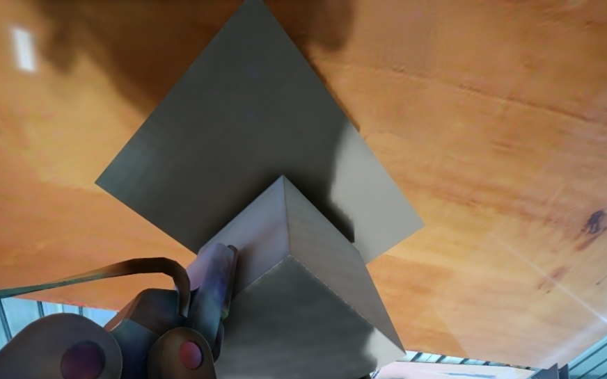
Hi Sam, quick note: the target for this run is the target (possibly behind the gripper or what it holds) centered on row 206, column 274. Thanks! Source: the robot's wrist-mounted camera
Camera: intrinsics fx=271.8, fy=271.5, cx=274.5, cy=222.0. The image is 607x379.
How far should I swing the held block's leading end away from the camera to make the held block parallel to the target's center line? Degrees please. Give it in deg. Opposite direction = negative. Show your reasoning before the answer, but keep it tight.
Leading end at (279, 250)
50 mm back along its center line: (283, 332)
If it were straight, that would be at (290, 334)
The difference has a component of 2.1 px nearer to the camera
At about 1.76 px/mm, that's 2.1 / 1.76 = 1.2 mm
Its back end leans asin(1.2 / 50) = 1° that way, so its leading end points further from the camera
Answer: -1
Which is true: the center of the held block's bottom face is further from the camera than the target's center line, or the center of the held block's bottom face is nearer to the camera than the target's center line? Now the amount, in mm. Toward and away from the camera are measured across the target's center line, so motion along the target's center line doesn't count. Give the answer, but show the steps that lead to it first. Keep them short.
Leading end at (279, 250), target at (274, 206)
Gap along the axis ≈ 5.1 mm
Pushed straight on, it lands at (279, 244)
Its miss has a component of 38.3 px further from the camera
Scale that way ≈ 1.65 px/mm
Offset = 38.3 / 1.65 = 23.2 mm
Answer: further, 23.2 mm
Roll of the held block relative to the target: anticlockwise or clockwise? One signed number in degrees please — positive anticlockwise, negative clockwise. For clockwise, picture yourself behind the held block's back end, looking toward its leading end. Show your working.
Across its leading end, its midline runs from (241, 279) to (324, 215)
Matched to the target, that would run from (240, 279) to (325, 216)
So it's rolled about 1° anticlockwise
Answer: 1
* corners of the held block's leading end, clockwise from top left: (199, 249), (282, 173), (359, 251), (277, 306)
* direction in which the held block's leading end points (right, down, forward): [-0.01, -0.51, 0.86]
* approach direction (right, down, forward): [-0.06, -0.52, 0.85]
